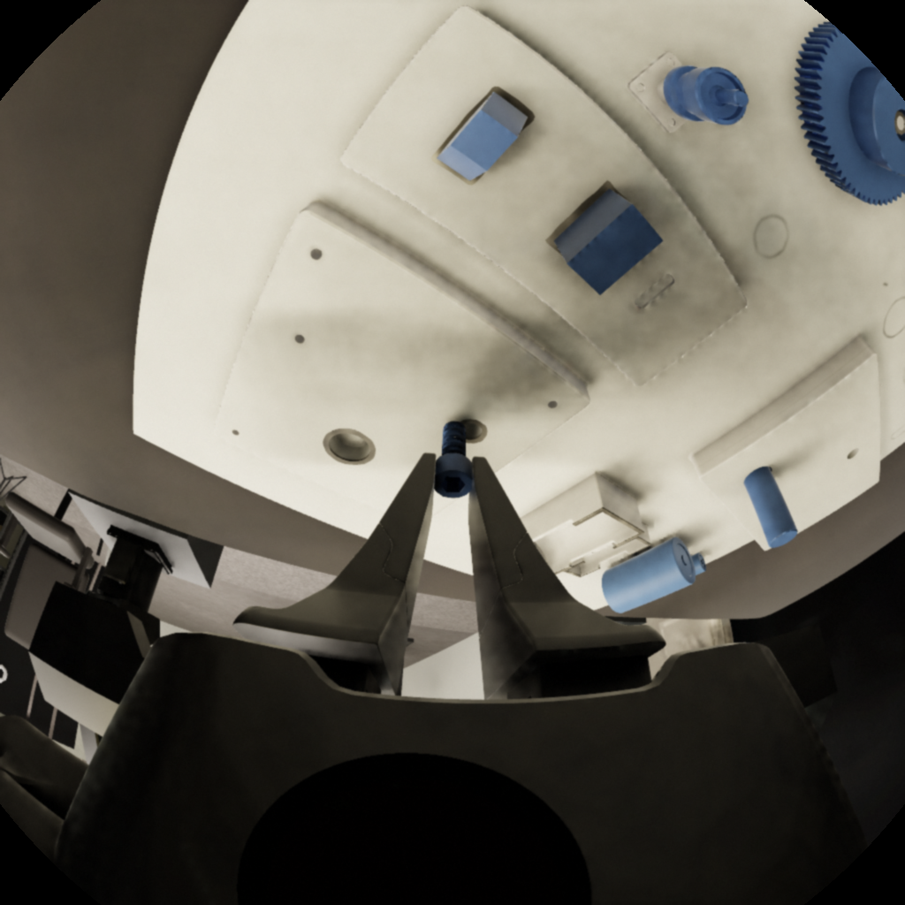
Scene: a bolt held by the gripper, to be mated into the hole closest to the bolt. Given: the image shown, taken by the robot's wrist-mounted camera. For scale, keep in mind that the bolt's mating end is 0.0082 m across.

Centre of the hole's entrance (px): [470, 431]
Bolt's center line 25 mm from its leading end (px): [453, 477]
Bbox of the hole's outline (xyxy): [458, 423, 482, 439]
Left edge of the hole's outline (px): [458, 431]
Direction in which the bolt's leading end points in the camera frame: [0.02, -0.66, 0.75]
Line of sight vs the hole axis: 46.3°
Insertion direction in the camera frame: [0.03, -0.76, 0.65]
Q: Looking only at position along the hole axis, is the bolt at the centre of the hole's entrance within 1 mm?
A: Yes
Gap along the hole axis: 1.0 mm
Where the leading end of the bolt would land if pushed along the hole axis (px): [454, 427]
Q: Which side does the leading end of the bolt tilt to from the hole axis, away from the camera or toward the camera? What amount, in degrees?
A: Away, 8.2°
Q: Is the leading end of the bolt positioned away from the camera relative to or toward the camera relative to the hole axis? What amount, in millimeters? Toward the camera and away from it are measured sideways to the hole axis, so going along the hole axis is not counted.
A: Toward, 2.3 mm
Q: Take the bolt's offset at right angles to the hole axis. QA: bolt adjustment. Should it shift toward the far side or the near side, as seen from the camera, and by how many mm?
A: Far side, 2.3 mm
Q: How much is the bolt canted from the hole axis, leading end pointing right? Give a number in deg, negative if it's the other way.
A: -0.7
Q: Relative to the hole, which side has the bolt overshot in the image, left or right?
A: Left
